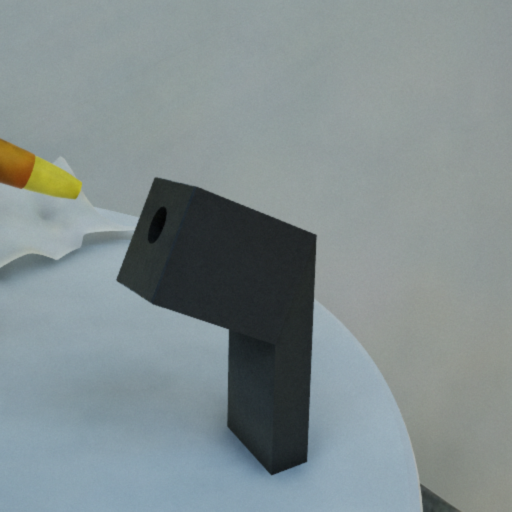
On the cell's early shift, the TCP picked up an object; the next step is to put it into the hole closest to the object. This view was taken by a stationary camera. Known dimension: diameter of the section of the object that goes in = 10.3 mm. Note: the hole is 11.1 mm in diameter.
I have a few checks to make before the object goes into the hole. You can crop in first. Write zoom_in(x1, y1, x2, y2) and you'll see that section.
zoom_in(0, 90, 250, 340)
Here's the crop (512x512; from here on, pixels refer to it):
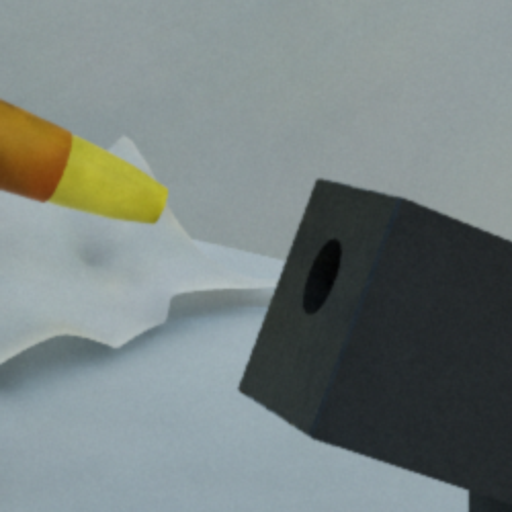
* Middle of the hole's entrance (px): [321, 276]
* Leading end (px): [163, 207]
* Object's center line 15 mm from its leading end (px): [55, 167]
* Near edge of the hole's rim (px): [334, 281]
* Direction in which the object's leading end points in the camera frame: [0.84, 0.32, 0.43]
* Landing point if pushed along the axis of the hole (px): [318, 265]

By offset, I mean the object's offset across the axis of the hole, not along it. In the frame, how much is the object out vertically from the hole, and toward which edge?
1.2 mm, toward the top edge

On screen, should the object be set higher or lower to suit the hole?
lower

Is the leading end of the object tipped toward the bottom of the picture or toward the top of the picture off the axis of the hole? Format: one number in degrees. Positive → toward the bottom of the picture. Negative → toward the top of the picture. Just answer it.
0

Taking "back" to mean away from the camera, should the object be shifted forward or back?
forward

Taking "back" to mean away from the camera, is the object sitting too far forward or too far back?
too far back
